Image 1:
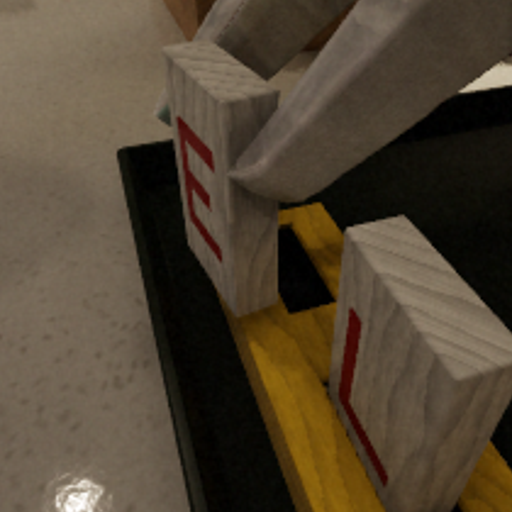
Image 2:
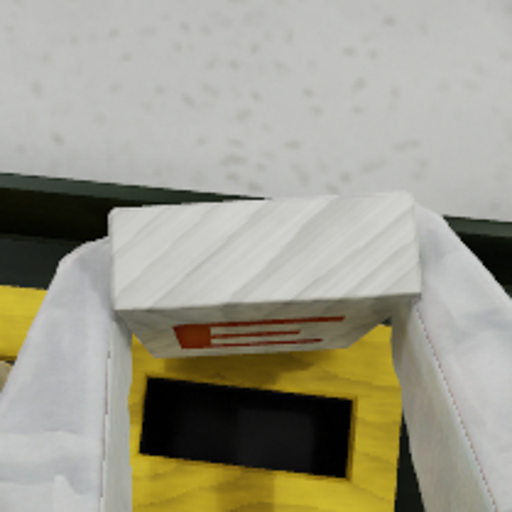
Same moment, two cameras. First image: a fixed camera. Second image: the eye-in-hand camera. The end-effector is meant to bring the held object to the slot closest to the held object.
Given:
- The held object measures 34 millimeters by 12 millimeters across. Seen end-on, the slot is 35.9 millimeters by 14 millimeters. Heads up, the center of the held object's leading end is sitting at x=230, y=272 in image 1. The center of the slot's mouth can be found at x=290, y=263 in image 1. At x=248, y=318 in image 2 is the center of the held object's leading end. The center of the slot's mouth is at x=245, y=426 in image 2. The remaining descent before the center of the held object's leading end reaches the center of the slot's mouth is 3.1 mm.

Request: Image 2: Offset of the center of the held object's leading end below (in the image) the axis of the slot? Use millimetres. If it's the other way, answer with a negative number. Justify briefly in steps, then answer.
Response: Lower end at x=248, y=318, slot at x=245, y=426
Gap along the axis ≈ 3.1 mm
Pushed straight in, it lands at x=248, y=321
Its miss has a component of 105.0 px toward the top of the picture
Scale that way ≈ 5.77 px/mm
Offset = 105.0 / 5.77 = 18.2 mm
=> -18.2
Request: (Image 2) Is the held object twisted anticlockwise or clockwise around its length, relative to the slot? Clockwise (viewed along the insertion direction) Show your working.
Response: Across its lower end, its midline runs from x=149, y=324 to x=348, y=313
Matched to the slot, that would run from x=149, y=308 to x=348, y=329
So it's rolled about 9° anticlockwise
=> anticlockwise
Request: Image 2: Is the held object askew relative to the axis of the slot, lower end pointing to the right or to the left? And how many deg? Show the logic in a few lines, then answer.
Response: Lower end at x=248, y=318
50 mm back along its center line: x=260, y=261
If it were straight, that would be at x=256, y=256
The difference has a component of 4.1 px to the right
At about 8.63 px/mm, that's 4.1 / 8.63 = 0.5 mm
Its top leans asin(0.5 / 50) = 1° that way, so its lower end points to the left
=> left, 1°
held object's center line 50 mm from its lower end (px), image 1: x=217, y=94
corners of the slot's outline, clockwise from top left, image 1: x=248, y=232, x=292, y=223, x=339, y=300, x=288, y=313
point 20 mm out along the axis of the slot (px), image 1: x=291, y=206
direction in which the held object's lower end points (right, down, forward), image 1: [0.01, 0.75, 0.66]
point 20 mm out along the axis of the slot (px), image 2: x=247, y=422
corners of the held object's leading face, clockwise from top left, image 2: x=147, y=290, x=346, y=278, x=351, y=348, x=150, y=359
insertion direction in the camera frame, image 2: [0.06, 0.16, 0.98]
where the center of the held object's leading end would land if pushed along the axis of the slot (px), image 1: x=231, y=281
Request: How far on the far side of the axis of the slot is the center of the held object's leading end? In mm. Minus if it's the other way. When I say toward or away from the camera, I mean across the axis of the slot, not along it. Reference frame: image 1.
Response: -6.5
